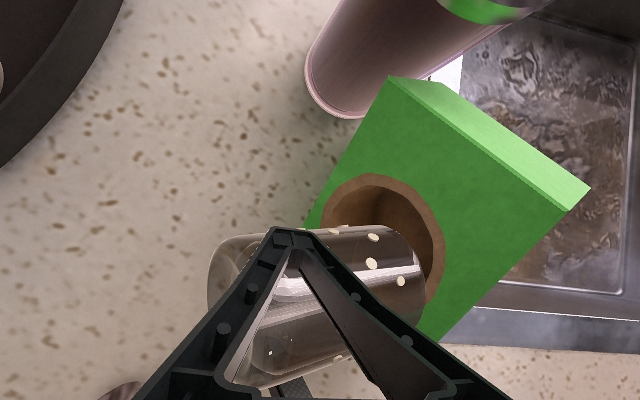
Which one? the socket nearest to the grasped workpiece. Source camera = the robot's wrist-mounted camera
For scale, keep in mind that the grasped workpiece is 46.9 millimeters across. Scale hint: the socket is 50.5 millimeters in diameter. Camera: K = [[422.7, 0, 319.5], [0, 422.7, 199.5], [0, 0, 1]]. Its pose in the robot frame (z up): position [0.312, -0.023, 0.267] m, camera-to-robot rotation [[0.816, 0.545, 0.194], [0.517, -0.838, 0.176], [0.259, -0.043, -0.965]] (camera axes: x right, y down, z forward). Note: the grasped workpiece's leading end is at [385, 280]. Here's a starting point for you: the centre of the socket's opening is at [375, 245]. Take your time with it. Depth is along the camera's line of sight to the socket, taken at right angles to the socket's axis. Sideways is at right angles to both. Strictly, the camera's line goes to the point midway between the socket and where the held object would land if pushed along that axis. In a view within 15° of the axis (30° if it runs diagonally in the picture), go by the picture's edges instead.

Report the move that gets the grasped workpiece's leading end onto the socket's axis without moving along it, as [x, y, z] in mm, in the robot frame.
[-11.5, 5.1, -6.2]
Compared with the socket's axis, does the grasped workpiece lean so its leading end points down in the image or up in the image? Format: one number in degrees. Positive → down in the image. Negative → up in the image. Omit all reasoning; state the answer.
13
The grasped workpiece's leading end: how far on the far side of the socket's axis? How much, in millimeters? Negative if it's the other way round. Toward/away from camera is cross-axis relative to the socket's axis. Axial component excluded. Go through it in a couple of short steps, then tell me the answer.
Leading end at [385, 280], socket at [375, 245]
Gap along the axis ≈ 10.5 mm
Pushed straight in, it lands at [398, 272]
Its miss has a component of 6.7 px closer to the camera
Scale that way ≈ 2.03 px/mm
Offset = 6.7 / 2.03 = 3.3 mm
Final answer: -3.3
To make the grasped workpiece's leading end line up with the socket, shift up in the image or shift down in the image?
up
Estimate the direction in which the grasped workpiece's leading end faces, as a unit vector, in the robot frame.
[0.76, 0.57, -0.31]
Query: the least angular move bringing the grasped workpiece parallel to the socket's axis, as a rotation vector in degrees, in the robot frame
[-8, 15, 7]
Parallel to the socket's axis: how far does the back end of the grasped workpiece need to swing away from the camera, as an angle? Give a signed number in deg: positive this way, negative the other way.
-13
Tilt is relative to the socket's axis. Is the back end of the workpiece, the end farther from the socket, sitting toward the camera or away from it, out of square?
Away from it
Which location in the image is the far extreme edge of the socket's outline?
[335, 268]
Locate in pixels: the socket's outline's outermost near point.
[423, 218]
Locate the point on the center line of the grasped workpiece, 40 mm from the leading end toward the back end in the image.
[294, 300]
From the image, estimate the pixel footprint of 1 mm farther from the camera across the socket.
2.0
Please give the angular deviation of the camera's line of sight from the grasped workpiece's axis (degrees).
50 deg
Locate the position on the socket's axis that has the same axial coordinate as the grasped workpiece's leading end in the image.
[362, 252]
